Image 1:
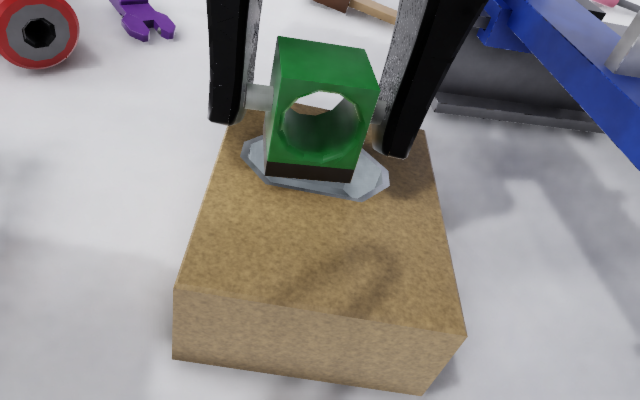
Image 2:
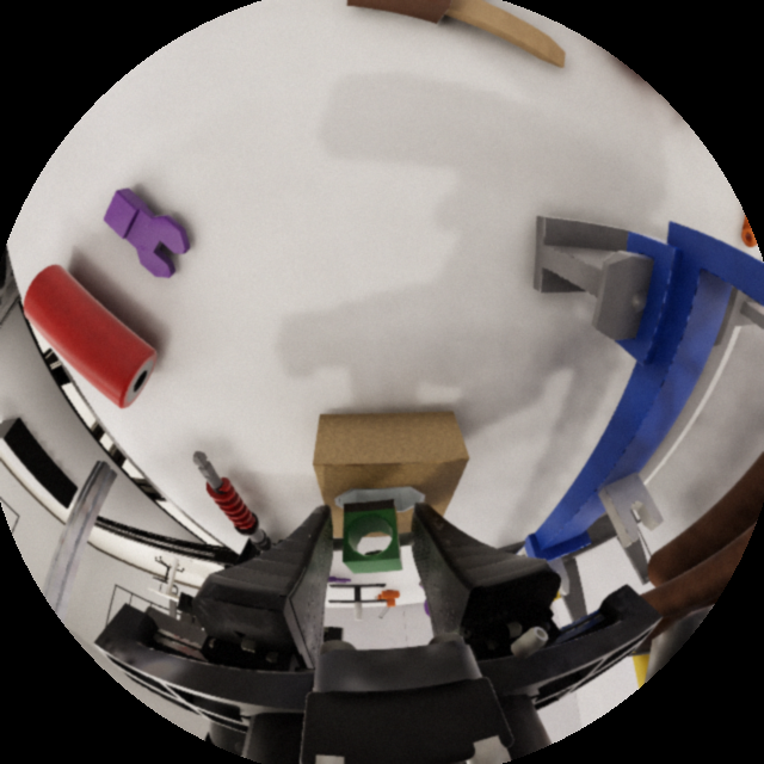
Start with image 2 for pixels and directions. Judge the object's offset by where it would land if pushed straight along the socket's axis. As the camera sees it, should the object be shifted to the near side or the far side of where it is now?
the near side
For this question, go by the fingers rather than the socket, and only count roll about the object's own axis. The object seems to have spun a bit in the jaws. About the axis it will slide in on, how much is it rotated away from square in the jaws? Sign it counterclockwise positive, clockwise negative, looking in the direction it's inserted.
9°
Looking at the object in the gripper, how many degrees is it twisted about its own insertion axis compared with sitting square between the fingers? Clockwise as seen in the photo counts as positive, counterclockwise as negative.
-9°
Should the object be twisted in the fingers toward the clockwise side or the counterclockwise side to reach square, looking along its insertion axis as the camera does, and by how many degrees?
the clockwise side, 9 degrees
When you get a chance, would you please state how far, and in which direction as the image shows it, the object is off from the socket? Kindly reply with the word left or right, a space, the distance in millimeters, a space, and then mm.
left 4.0 mm
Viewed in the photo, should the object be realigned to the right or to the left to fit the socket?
Right
